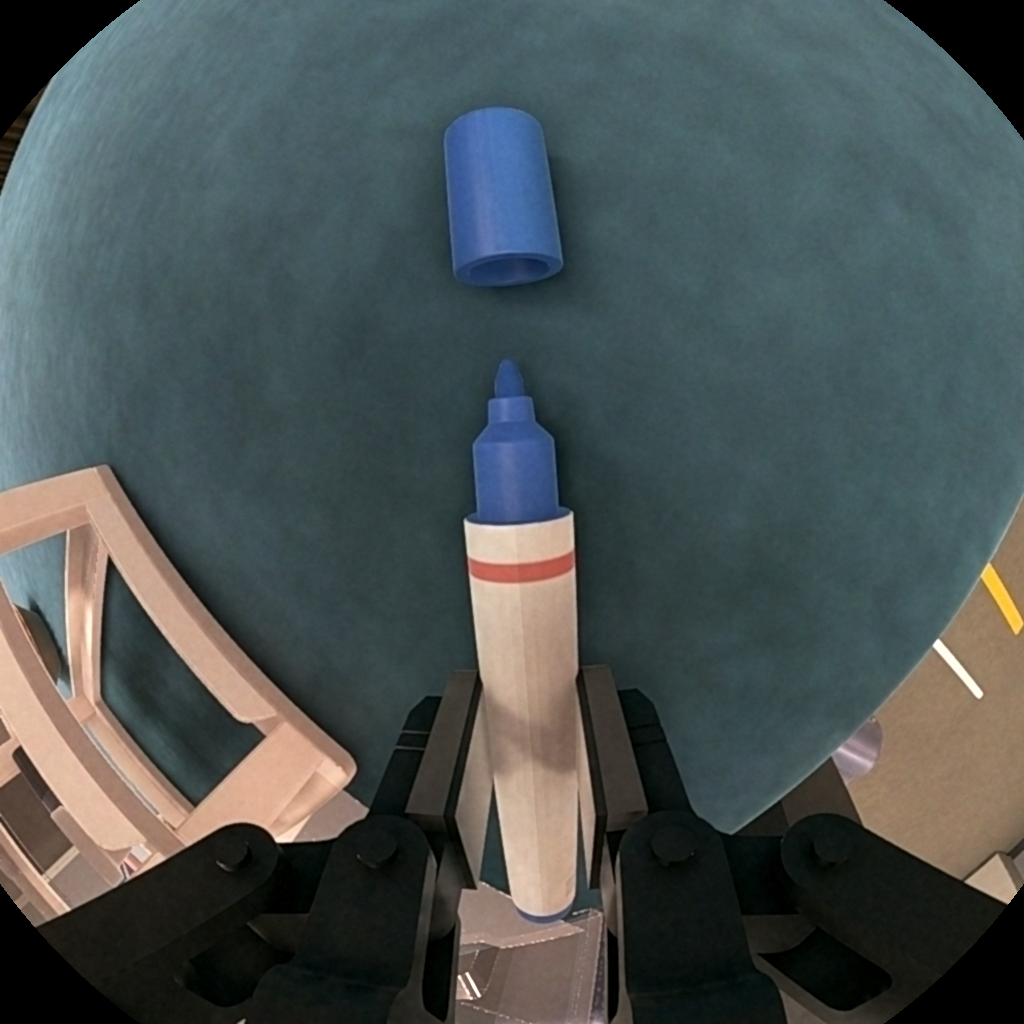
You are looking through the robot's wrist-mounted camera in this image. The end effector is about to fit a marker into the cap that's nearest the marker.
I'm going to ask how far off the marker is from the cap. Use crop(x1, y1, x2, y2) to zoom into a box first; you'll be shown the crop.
crop(300, 210, 670, 580)
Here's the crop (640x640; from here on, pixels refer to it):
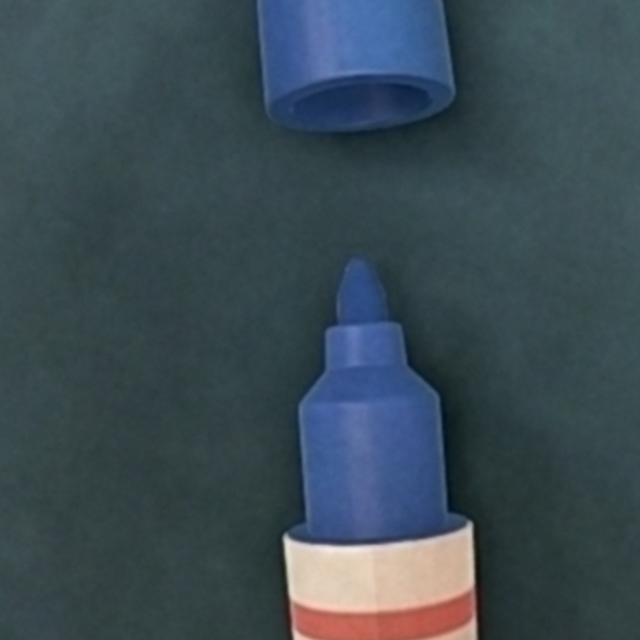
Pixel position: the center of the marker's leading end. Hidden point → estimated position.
[358, 258]
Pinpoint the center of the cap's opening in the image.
[360, 106]
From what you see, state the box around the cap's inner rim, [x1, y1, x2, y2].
[291, 83, 429, 126]
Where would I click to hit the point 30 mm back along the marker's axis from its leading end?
[380, 571]
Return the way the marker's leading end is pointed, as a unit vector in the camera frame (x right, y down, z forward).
[-0.07, -0.98, -0.16]
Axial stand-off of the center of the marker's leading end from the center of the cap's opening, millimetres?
16 mm
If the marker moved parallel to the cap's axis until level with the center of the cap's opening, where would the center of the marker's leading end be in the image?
[341, 97]
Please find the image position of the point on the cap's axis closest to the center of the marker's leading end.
[377, 261]
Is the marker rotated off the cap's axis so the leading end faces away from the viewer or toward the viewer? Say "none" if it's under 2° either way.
away
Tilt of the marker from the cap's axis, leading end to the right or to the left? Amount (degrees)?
right, 1°
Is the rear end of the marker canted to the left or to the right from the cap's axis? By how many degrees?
left, 1°
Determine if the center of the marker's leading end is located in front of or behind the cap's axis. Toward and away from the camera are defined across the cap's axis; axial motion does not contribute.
in front
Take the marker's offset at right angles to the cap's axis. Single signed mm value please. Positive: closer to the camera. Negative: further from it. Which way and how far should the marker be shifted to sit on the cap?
-4
